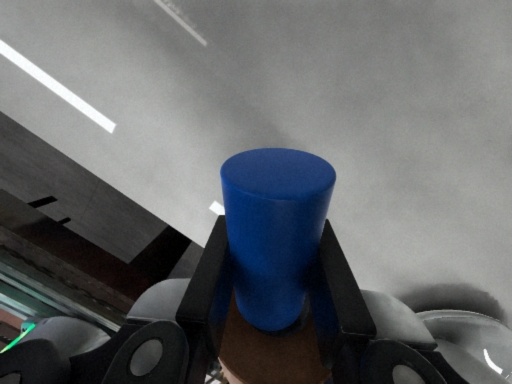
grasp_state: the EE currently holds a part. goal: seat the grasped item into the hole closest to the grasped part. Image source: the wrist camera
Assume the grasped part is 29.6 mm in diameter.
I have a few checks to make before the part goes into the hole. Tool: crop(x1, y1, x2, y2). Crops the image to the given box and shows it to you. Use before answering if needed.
crop(140, 94, 430, 384)
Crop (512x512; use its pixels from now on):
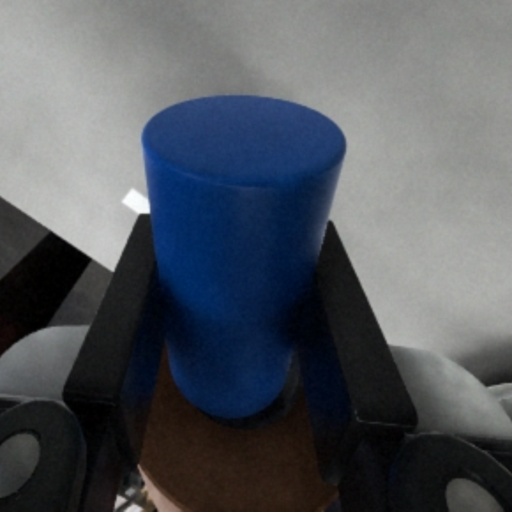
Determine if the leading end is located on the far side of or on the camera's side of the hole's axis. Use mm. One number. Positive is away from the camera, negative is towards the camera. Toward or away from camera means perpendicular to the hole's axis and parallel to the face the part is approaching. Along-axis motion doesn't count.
-1.8
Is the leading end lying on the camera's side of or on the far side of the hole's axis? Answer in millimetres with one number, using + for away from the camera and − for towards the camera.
-1.8
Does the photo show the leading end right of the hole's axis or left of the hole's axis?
left
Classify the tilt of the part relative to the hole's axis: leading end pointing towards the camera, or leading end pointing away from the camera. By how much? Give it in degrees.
3 degrees towards
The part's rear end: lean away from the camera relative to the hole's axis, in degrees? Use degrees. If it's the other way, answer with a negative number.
3
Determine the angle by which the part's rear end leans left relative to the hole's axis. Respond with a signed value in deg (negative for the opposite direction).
1
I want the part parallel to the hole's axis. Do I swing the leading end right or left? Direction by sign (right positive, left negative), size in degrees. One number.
-1
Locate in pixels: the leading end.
(227, 349)
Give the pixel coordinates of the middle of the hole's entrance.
(239, 350)
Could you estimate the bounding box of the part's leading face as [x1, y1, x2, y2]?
[168, 298, 288, 419]
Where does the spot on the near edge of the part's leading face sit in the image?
(218, 418)
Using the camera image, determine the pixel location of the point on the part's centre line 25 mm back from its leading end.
(231, 283)
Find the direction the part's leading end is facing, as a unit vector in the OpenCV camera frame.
[0.01, 0.84, 0.53]
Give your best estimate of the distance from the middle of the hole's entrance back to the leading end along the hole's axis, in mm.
3.3
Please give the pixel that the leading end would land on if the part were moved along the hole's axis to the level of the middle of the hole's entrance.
(227, 355)
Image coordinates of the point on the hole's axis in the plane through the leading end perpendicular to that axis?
(240, 344)
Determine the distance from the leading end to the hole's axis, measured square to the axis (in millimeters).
3.4
